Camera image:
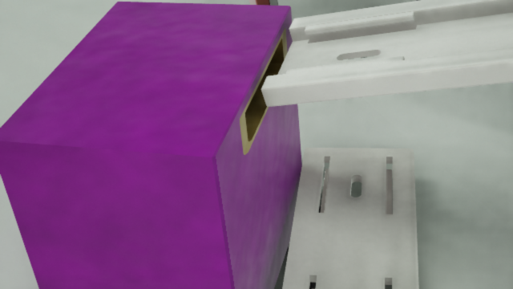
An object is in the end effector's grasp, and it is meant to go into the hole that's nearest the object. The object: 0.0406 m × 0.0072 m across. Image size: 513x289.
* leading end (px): (280, 60)
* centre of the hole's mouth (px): (266, 88)
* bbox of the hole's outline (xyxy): [245, 41, 283, 139]
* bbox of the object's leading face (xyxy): [260, 18, 298, 108]
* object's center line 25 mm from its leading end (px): (363, 50)
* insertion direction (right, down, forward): [-0.96, -0.07, 0.26]
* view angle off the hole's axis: 76°
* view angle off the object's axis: 70°
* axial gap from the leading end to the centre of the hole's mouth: 3 mm
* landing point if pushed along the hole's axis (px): (270, 60)
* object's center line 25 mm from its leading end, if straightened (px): (365, 64)
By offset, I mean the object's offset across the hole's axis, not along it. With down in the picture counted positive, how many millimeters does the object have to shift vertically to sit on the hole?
8 mm
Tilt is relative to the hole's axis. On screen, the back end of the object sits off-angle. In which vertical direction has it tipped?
Up
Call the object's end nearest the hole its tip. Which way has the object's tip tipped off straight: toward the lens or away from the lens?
Away from the lens, by 7°.
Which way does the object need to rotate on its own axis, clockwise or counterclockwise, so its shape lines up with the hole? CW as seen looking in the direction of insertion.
clockwise
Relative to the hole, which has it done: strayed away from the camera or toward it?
away
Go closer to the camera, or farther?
Closer.
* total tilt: 11°
